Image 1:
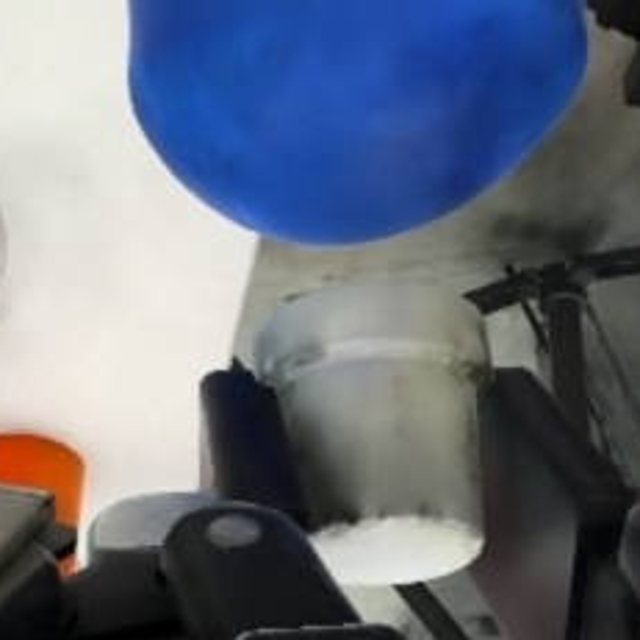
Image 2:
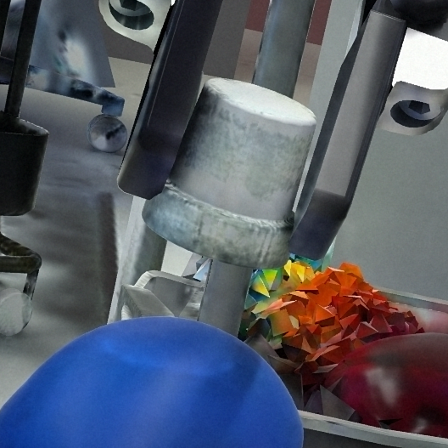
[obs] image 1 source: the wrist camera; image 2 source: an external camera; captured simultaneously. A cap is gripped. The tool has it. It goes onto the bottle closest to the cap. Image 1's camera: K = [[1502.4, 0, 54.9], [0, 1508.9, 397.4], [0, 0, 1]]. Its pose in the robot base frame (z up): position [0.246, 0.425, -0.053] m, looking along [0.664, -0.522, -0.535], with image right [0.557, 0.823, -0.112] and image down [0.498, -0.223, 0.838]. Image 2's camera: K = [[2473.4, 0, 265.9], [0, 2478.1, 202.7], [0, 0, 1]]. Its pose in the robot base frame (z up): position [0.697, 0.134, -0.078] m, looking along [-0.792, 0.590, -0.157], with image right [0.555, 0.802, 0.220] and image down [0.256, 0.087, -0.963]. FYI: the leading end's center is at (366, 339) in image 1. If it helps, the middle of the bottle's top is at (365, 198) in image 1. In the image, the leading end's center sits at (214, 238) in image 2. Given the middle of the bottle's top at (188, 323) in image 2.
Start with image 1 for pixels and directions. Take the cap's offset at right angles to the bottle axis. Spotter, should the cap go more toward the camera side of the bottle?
Yes

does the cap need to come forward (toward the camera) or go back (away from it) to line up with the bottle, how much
forward, 5 mm

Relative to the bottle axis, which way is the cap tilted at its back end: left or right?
right

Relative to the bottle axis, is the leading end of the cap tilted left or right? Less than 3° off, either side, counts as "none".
left

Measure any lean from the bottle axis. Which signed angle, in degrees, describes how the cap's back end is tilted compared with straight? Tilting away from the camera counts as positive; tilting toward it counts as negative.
+6.5°

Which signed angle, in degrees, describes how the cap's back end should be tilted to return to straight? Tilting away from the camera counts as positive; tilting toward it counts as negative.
-6.5°

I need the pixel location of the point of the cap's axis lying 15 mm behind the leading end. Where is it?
(378, 465)

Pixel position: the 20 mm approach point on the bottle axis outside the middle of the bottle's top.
(365, 345)

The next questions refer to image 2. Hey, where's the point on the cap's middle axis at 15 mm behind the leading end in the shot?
(242, 154)

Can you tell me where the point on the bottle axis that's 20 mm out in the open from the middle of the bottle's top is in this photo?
(214, 208)

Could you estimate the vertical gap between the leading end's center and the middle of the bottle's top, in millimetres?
16 mm

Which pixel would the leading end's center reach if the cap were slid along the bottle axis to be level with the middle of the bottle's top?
(193, 331)

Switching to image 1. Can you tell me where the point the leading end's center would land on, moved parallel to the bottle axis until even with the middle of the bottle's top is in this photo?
(366, 226)

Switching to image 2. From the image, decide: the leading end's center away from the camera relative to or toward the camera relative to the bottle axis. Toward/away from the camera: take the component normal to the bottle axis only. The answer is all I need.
toward

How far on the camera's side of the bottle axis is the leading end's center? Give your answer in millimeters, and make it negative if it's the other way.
5

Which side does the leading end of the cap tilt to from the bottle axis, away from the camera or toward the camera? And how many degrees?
away, 5.4°

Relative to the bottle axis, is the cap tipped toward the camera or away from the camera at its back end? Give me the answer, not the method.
toward

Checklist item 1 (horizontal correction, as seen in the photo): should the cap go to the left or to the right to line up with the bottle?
Left

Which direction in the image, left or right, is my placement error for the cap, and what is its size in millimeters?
Right, 1 mm
